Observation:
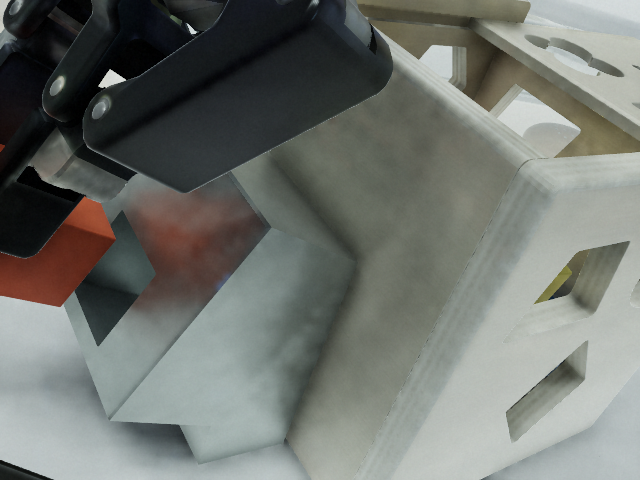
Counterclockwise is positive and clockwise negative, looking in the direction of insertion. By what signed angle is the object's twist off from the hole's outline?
-3°

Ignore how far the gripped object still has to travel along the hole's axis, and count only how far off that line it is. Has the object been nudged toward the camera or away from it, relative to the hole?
Away from it

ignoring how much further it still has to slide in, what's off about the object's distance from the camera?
it's too far

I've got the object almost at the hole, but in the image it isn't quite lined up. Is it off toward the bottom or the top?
top

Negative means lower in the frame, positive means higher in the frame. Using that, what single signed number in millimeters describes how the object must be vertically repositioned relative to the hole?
-7.6 mm

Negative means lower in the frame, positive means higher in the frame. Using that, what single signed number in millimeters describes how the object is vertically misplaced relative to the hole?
+7.6 mm
